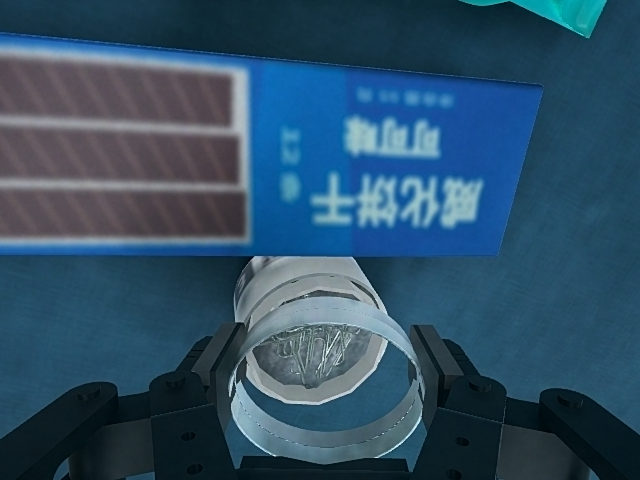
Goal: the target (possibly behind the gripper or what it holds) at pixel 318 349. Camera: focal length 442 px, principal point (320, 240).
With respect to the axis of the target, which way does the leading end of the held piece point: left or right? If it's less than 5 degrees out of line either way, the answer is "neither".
right

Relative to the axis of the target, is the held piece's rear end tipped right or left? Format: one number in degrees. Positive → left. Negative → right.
14

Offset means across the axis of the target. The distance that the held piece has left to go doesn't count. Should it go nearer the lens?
No

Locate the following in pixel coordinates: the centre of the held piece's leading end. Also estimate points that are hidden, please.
(326, 370)

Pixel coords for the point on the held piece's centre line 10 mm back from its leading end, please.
(326, 393)

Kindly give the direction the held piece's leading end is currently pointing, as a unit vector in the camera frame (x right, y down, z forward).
[0.02, -0.45, 0.89]

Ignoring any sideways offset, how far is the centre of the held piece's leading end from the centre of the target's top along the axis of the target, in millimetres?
14.8 mm

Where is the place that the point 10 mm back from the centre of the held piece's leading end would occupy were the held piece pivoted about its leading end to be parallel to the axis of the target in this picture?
(333, 391)

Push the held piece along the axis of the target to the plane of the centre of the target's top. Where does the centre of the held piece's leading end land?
(317, 343)

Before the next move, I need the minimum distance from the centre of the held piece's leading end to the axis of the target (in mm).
2.8
